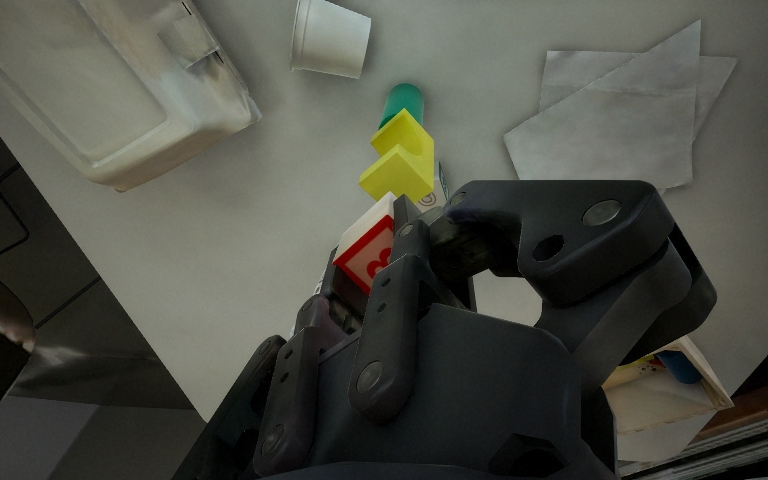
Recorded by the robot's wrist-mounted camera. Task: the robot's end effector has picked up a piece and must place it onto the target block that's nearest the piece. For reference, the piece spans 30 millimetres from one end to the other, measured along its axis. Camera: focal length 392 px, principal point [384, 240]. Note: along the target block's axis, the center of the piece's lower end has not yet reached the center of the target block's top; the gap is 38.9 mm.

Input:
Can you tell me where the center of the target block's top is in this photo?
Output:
[395, 187]

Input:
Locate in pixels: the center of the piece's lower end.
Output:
[388, 235]

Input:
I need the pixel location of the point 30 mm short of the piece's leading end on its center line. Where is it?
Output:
[386, 265]

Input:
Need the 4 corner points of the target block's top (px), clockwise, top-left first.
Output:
[357, 184], [397, 151], [434, 189], [394, 218]

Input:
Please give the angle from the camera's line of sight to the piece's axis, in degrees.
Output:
22.9°

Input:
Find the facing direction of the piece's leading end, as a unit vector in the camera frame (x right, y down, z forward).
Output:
[0.04, -0.40, 0.92]

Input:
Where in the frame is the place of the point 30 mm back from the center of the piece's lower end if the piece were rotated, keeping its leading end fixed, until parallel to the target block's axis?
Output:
[381, 282]

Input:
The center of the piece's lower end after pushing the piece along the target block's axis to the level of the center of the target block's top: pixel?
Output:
[395, 190]

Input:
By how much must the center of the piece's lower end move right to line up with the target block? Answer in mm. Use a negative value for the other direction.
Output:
-0.3

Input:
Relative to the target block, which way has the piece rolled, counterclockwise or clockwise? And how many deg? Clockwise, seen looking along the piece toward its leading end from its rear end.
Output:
counterclockwise, 1.4°

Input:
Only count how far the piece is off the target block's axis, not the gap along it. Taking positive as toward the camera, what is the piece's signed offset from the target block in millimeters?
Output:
-2.0 mm

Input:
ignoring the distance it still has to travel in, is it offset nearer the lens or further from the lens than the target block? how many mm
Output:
further from the lens, 2.0 mm

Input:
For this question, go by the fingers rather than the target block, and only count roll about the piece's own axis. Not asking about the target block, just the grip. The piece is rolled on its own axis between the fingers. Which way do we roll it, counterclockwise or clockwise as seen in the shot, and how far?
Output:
Clockwise, 2.9°

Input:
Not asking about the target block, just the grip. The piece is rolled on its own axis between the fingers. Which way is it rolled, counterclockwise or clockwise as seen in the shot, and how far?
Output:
Counterclockwise, 2.9°

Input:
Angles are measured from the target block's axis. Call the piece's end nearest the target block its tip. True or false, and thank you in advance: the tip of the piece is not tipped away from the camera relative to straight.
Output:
False

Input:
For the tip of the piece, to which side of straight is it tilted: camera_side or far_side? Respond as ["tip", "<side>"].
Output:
["tip", "far_side"]
